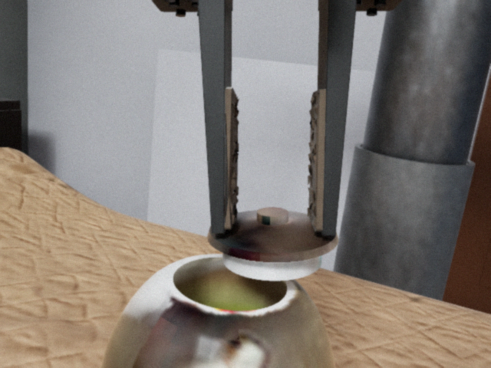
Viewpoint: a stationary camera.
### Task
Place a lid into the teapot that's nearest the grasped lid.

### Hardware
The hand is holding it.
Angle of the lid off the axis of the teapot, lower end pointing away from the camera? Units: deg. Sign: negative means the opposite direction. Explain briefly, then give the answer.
If it were straight, the lid would be seen about 67° from end-on
It's seen about 66° from end-on
Its rear end leans 67 - 66 = 1° towards the camera, so its lower end points away from the camera
So: 1
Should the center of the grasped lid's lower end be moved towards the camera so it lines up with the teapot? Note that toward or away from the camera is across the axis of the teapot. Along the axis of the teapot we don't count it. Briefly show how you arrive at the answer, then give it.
Lower end at (271, 258), teapot at (230, 280)
Gap along the axis ≈ 7.3 mm
Pushed straight in, it lands at (269, 277)
Its miss has a component of 8.9 px away from the camera
Scale that way ≈ 1.25 px/mm
Offset = 8.9 / 1.25 = 7.1 mm
So: yes
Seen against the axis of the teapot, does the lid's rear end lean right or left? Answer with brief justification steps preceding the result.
Lower end at (271, 258)
10 mm back along its center line: (272, 232)
If it were straight, that would be at (275, 232)
The difference has a component of 3.1 px left
At about 2.85 px/mm, that's 3.1 / 2.85 = 1.1 mm
Its rear end leans asin(1.1 / 10) = 6° that way, so its lower end points right
So: left
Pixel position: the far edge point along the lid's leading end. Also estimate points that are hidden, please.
(272, 240)
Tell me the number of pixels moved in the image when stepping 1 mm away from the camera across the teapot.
1.3
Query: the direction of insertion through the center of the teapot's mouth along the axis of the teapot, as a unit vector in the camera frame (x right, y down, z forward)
[-0.11, 0.96, 0.24]
